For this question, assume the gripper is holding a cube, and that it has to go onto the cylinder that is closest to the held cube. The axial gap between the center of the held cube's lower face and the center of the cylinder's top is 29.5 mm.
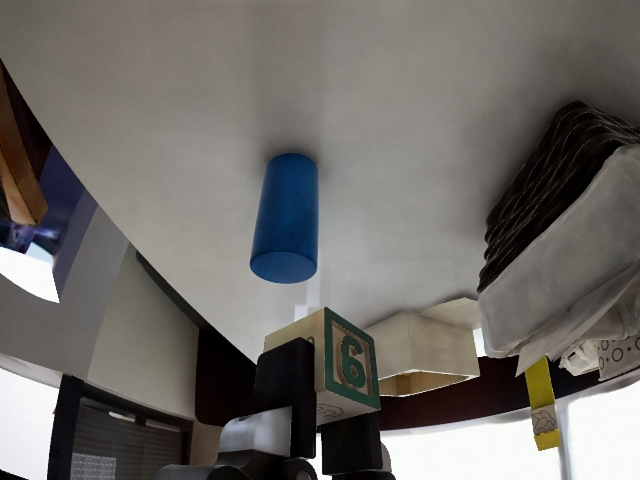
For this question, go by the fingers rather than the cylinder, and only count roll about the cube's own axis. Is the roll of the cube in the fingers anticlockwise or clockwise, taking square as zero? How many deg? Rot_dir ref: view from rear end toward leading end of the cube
0°
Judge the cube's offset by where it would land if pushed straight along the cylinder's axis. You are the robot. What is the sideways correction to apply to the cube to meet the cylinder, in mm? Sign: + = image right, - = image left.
-15.8 mm
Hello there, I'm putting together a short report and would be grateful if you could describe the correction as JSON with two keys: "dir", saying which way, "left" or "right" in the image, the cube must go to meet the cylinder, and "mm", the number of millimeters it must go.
{"dir": "left", "mm": 15.8}
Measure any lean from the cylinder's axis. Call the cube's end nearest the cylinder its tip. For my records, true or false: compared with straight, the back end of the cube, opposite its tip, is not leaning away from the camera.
True
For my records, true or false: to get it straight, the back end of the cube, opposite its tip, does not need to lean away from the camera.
False
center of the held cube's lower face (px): [319, 337]
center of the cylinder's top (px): [283, 269]
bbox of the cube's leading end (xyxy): [265, 305, 373, 361]
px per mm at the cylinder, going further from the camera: 1.2
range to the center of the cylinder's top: 13.9 cm
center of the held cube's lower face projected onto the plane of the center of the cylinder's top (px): [320, 271]
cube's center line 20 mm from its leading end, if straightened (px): [319, 387]
